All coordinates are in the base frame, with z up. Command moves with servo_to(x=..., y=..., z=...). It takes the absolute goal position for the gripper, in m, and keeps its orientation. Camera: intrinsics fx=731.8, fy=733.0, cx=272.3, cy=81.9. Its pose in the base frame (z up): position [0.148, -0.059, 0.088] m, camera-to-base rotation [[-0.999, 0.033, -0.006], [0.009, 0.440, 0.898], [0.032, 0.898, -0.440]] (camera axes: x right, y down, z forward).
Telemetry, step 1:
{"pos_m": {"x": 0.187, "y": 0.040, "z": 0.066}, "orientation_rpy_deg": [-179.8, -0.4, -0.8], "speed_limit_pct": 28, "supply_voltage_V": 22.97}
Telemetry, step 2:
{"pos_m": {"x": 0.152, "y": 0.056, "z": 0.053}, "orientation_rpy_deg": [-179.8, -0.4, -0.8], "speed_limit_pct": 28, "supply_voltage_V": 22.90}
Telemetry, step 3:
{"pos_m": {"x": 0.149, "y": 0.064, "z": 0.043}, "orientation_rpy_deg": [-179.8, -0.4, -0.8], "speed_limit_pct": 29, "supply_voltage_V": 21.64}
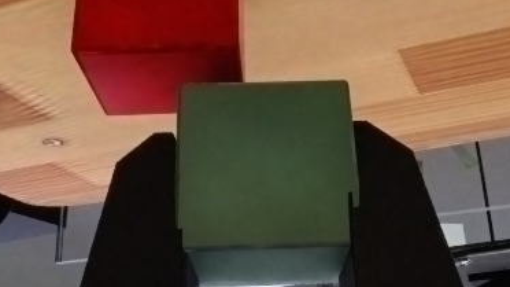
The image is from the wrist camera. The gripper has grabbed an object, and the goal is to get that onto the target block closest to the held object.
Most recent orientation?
[-179.8, -0.4, -0.8]
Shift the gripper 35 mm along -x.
servo_to(x=0.114, y=0.064, z=0.043)
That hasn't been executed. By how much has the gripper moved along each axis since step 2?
{"x": -0.003, "y": 0.008, "z": -0.010}
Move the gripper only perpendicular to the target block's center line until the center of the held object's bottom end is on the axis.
servo_to(x=0.168, y=0.066, z=0.043)
